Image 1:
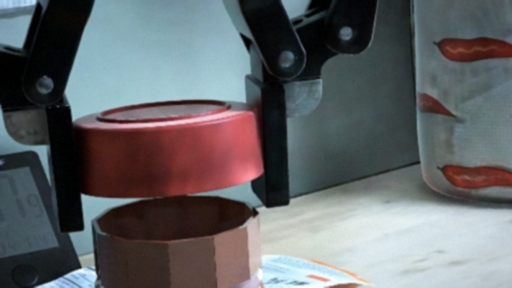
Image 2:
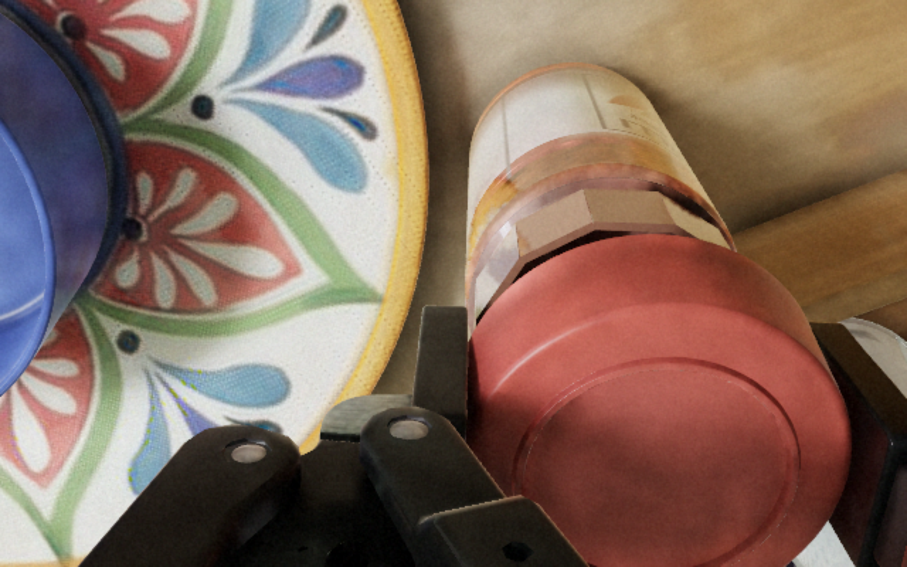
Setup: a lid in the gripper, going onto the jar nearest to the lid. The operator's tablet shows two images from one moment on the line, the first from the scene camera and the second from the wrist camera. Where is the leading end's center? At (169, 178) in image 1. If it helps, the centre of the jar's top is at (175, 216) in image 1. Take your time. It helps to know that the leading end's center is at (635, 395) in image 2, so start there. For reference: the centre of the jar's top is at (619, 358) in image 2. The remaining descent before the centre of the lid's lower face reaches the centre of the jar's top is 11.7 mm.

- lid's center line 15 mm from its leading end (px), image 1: (164, 128)
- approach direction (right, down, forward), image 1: [0.06, 0.97, 0.23]
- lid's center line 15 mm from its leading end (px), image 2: (650, 455)
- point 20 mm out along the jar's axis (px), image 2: (638, 422)
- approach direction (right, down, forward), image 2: [0.01, -0.40, 0.91]
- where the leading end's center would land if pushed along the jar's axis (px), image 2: (624, 360)
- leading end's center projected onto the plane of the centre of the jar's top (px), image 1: (172, 216)
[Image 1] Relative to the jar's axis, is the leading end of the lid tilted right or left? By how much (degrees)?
0.6° right
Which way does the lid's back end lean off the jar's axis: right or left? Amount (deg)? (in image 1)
0.6° left
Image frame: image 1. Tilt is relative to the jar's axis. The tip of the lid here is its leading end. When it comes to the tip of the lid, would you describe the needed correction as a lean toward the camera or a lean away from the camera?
Away
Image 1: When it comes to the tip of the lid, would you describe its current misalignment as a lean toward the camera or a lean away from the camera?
Toward
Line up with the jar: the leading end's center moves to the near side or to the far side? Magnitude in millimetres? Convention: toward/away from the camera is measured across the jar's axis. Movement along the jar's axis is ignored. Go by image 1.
0.1 mm to the near side
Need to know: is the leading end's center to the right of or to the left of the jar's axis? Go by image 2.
right
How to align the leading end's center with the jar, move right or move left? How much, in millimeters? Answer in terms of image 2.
0.7 mm left
